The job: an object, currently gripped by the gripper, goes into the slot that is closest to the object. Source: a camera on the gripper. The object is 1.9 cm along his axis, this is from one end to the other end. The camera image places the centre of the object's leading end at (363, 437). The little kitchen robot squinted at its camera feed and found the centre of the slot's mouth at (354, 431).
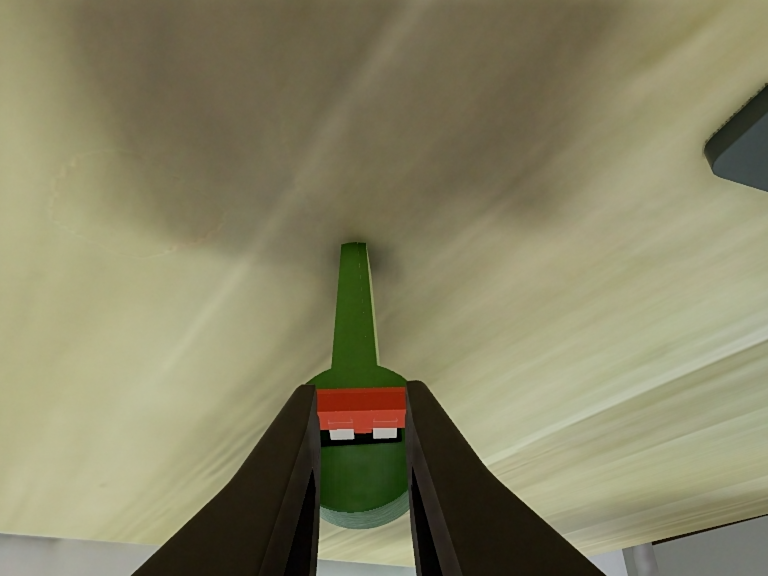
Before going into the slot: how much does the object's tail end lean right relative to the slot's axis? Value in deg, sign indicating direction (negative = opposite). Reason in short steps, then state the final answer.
Leading end at (363, 437)
10 mm back along its center line: (362, 419)
If it were straight, that would be at (358, 419)
The difference has a component of 4.2 px right
At about 5.2 px/mm, that's 4.2 / 5.2 = 0.8 mm
Its tail end leans asin(0.8 / 10) = 5° that way, so its leading end points left
Answer: 5
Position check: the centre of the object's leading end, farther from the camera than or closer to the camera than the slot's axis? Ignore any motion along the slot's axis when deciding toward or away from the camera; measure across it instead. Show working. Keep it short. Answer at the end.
Leading end at (363, 437), slot at (354, 431)
Gap along the axis ≈ 1.1 mm
Pushed straight in, it lands at (364, 439)
Its miss has a component of 10.6 px closer to the camera
Scale that way ≈ 4.55 px/mm
Offset = 10.6 / 4.55 = 2.3 mm
Answer: closer
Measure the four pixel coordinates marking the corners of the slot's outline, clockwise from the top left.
(308, 421), (400, 415), (402, 442), (307, 447)
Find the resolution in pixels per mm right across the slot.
4.8
